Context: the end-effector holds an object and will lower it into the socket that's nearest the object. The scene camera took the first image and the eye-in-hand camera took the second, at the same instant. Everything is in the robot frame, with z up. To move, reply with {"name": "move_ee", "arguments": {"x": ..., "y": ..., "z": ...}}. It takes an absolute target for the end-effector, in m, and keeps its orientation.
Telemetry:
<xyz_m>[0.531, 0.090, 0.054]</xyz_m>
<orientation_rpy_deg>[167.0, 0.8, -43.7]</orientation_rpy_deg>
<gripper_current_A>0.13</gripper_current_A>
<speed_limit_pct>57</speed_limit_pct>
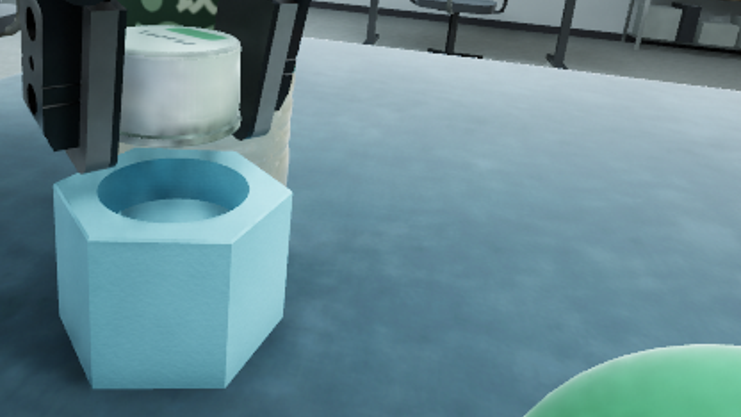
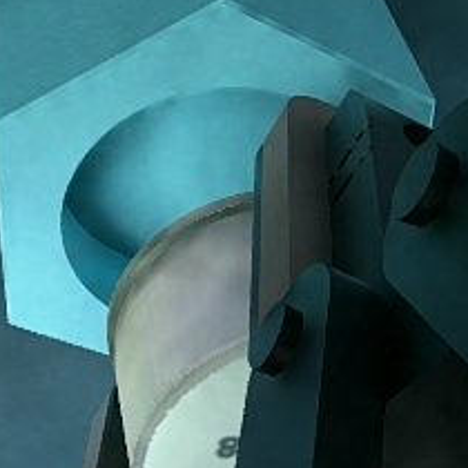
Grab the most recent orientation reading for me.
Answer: [167.0, 0.8, -43.7]
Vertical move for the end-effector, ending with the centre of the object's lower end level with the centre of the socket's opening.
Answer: {"name": "move_ee", "arguments": {"x": 0.531, "y": 0.090, "z": 0.038}}
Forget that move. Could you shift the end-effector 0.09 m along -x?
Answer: {"name": "move_ee", "arguments": {"x": 0.441, "y": 0.090, "z": 0.054}}
